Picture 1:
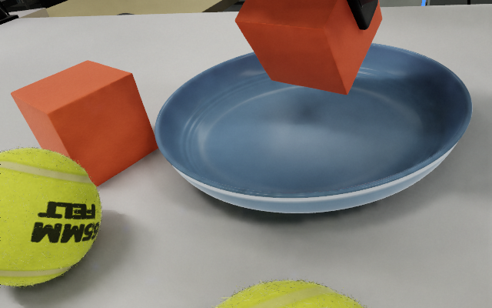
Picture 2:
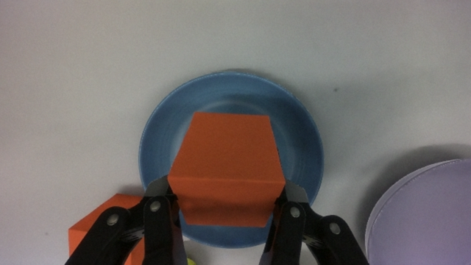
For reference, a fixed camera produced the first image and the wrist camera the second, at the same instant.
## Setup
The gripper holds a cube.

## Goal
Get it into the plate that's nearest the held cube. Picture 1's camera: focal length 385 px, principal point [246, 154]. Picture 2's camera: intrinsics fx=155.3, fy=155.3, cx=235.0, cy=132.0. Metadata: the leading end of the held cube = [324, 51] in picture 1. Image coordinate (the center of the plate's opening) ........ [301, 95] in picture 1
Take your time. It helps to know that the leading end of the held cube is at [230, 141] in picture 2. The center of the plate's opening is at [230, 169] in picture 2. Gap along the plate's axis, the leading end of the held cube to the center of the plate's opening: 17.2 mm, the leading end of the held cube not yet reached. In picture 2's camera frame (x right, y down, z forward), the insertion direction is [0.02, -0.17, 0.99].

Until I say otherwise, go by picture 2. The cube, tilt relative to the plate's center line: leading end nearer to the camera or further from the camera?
Nearer
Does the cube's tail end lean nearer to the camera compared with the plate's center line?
No
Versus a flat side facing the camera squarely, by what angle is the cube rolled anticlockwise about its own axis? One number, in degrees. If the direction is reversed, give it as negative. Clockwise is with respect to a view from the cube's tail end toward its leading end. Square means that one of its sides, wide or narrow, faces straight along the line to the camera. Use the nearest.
1
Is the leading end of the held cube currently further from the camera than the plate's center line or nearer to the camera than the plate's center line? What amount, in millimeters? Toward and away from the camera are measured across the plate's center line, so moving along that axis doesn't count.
Nearer, 34.8 mm
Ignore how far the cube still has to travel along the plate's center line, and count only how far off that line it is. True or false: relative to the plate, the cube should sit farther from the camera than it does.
True
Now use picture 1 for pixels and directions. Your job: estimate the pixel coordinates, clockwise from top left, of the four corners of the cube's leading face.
[305, 13], [383, 18], [347, 96], [270, 81]
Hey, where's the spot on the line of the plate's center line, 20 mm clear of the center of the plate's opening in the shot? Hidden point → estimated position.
[299, 67]
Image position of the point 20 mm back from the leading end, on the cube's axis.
[317, 31]
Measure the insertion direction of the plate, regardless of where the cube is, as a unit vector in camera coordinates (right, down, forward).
[0.15, 0.81, 0.57]
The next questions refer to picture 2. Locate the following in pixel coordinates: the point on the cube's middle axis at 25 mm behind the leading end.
[229, 162]
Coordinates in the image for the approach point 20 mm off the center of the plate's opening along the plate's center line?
[229, 177]
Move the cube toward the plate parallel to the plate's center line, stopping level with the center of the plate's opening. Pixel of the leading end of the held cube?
[231, 137]
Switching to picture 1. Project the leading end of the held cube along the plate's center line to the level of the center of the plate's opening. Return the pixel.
[325, 73]
